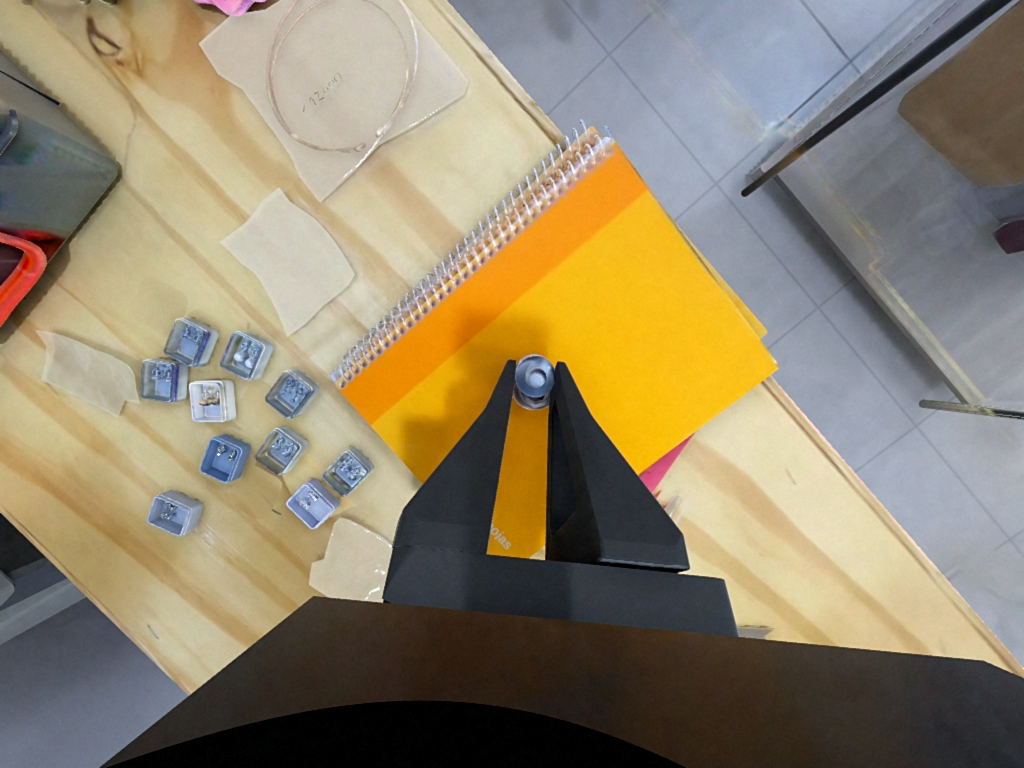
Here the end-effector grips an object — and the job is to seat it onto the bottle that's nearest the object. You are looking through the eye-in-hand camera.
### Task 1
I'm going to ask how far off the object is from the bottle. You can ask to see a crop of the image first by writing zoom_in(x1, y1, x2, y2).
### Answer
zoom_in(460, 320, 590, 450)
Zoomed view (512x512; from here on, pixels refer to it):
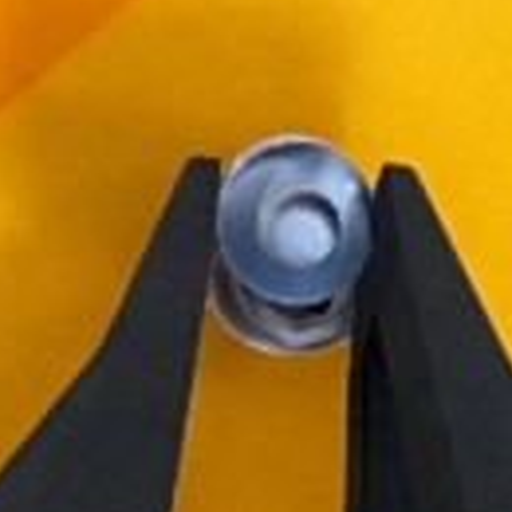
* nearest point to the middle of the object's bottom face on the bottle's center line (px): x=301, y=289
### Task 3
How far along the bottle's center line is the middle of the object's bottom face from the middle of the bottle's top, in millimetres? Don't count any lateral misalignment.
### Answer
Can't tell exactly from nearly end-on: probably 0 to 7 mm. A side view would settle it.
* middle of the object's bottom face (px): x=291, y=217
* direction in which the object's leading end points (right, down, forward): [0.01, -0.08, 1.00]
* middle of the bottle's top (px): x=301, y=287
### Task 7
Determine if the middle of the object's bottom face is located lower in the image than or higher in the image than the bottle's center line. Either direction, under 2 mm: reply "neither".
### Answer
higher
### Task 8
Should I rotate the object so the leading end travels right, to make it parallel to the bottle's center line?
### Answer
yes
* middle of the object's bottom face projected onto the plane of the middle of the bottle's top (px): x=291, y=215
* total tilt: 2°
